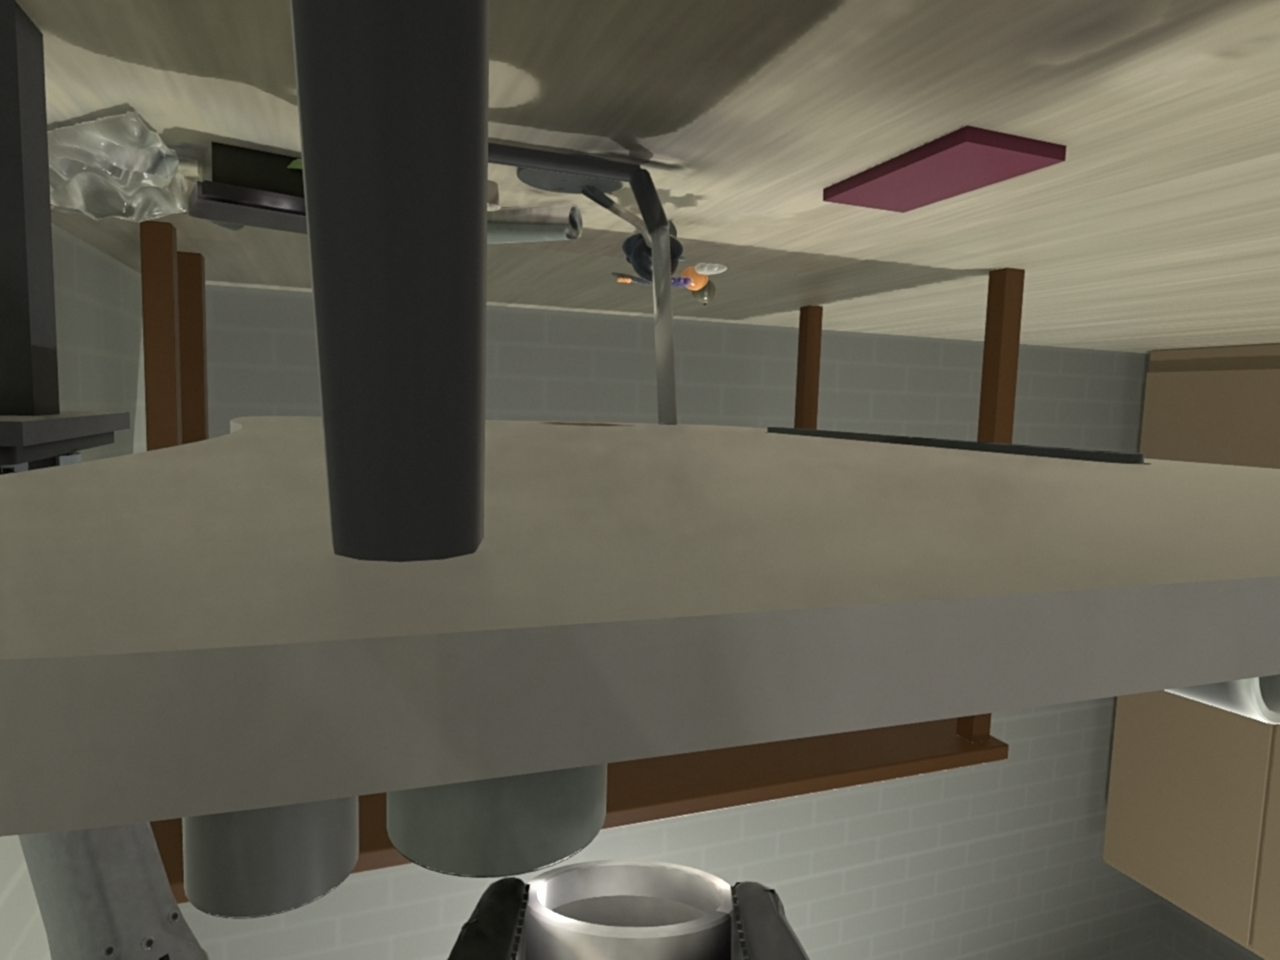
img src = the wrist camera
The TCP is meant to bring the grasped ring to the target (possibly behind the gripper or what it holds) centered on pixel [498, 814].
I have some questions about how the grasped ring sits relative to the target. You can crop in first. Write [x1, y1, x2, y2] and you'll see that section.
[300, 240, 1020, 960]
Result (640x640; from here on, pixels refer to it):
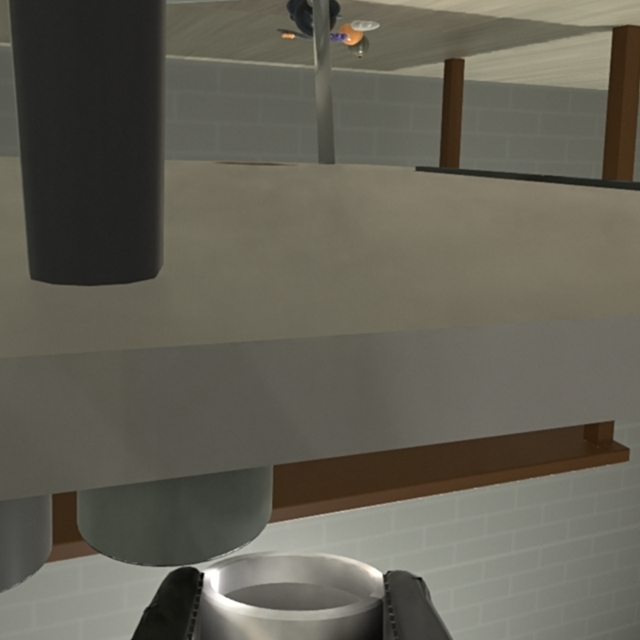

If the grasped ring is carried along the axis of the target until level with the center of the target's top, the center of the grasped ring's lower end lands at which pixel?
(295, 523)

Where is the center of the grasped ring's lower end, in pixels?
(293, 579)

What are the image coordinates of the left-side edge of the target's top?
(79, 512)

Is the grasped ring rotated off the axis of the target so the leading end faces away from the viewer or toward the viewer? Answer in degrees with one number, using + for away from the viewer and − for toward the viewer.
16

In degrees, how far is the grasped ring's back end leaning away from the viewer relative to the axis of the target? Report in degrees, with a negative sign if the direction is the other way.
-16

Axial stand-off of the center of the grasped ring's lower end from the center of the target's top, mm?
7.9 mm

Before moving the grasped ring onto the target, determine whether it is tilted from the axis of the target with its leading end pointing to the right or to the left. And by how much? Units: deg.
1 deg right

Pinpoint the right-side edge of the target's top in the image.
(272, 509)

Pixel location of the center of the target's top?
(176, 511)

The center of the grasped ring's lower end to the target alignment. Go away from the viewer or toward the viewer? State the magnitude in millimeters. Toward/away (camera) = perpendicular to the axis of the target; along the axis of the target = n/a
3.6 mm away

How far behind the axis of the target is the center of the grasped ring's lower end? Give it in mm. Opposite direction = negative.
-3.6

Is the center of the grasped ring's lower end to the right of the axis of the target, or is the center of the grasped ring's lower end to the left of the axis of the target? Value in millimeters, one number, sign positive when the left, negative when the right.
-16.0

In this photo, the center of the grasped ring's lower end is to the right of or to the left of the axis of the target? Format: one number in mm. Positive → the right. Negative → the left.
16.0

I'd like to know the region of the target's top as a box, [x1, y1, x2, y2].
[77, 467, 271, 568]

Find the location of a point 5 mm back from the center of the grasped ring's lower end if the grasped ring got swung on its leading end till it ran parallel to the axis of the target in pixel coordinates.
(292, 613)

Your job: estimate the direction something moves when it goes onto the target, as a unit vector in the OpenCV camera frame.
[0.03, -0.99, -0.10]
